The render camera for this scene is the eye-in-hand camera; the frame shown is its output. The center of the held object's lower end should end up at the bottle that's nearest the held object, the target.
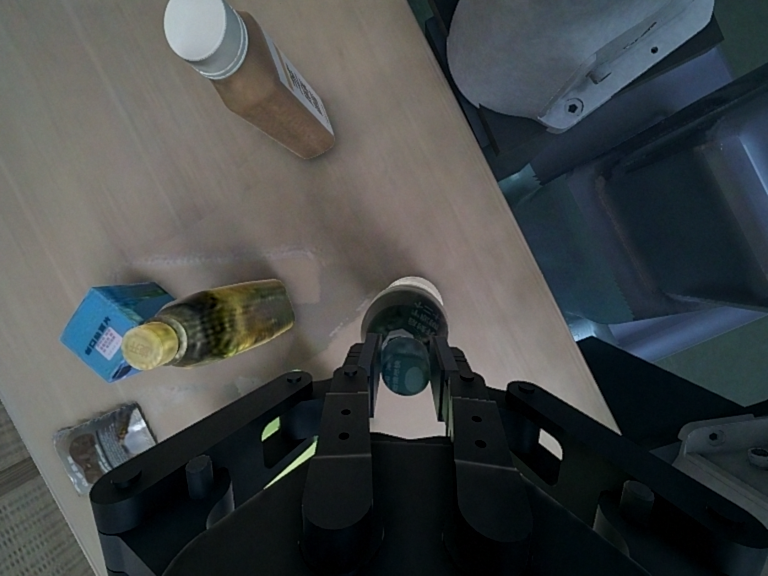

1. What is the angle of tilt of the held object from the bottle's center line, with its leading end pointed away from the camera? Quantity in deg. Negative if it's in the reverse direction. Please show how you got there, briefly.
Leading end at [405, 358]
10 mm back along its center line: [405, 369]
If it were straight, that would be at [403, 364]
The difference has a component of 4.3 px away from the camera
At about 2.07 px/mm, that's 4.3 / 2.07 = 2.1 mm
Its back end leans asin(2.1 / 10) = 12° that way, so its leading end points toward the camera
So: -12

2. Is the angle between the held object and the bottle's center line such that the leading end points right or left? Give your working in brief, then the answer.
Leading end at [405, 358]
10 mm back along its center line: [405, 369]
If it were straight, that would be at [403, 364]
The difference has a component of 3.2 px right
At about 2.16 px/mm, that's 3.2 / 2.16 = 1.5 mm
Its back end leans asin(1.5 / 10) = 9° that way, so its leading end points left
So: left

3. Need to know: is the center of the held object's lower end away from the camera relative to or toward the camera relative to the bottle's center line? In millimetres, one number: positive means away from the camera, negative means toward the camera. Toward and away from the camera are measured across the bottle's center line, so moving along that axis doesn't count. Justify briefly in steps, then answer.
Leading end at [405, 358], bottle at [398, 349]
Gap along the axis ≈ 28.1 mm
Pushed straight on, it lands at [408, 343]
Its miss has a component of 9.4 px toward the camera
Scale that way ≈ 1.66 px/mm
Offset = 9.4 / 1.66 = 5.7 mm
So: -5.7
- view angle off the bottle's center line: 17 degrees
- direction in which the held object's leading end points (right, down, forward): [0.04, -0.33, 0.94]
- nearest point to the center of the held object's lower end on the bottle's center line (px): [393, 365]
